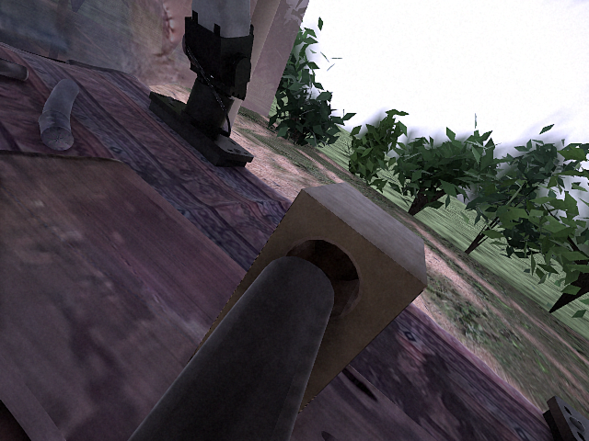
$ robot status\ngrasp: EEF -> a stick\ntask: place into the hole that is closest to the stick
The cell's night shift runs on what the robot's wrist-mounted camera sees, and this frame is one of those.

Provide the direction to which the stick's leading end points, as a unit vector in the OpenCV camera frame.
[0.31, -0.37, 0.88]
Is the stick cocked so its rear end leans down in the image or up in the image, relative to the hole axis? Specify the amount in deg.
down, 12°
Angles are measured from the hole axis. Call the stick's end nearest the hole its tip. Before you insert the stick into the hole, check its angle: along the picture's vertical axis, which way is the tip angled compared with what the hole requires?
Up
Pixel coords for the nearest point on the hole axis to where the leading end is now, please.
(312,285)
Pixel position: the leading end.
(296,290)
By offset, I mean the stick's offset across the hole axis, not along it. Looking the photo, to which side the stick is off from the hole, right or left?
Left
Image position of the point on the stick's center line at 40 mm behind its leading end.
(225,422)
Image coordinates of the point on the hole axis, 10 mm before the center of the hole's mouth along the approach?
(307,291)
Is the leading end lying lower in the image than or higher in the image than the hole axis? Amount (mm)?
lower, 2 mm
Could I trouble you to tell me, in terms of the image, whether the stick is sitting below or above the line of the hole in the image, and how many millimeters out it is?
Below, 2 mm
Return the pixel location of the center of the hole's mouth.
(318,279)
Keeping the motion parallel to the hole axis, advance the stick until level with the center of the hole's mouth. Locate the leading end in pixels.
(302,283)
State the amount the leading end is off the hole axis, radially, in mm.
6 mm
